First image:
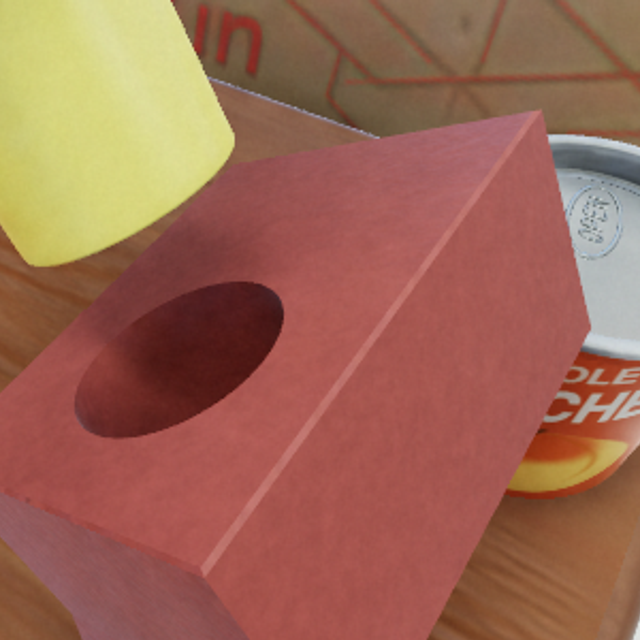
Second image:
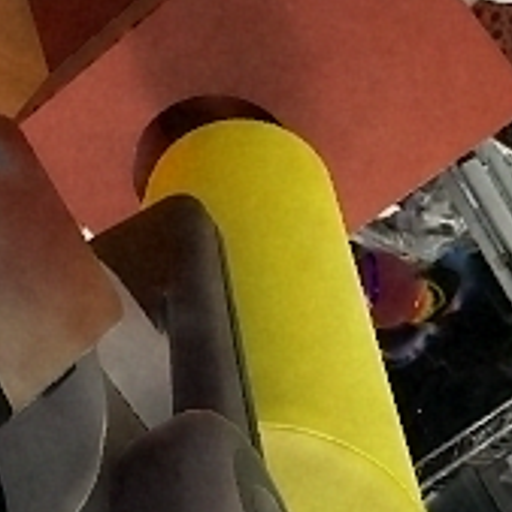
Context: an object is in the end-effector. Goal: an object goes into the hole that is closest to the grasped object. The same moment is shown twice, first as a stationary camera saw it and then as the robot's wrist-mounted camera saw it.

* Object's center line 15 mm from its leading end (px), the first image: (60, 81)
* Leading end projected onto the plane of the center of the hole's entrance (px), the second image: (239, 151)
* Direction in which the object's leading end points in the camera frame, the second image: [-0.02, -0.31, 0.95]
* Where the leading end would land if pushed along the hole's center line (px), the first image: (199, 323)
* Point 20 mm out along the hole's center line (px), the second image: (211, 228)
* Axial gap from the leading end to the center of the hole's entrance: 2.03 cm
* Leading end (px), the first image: (126, 196)
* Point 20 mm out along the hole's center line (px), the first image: (97, 227)
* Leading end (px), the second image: (240, 205)

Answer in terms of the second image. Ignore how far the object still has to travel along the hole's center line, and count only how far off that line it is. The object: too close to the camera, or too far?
Too close

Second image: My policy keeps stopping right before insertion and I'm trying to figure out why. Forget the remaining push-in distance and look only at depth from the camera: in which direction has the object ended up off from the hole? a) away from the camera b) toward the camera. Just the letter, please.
b
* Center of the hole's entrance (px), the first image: (174, 353)

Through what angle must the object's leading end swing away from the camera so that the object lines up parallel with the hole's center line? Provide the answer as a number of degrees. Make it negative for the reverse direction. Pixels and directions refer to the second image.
-1
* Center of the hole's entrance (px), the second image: (215, 172)
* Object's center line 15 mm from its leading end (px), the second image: (240, 258)
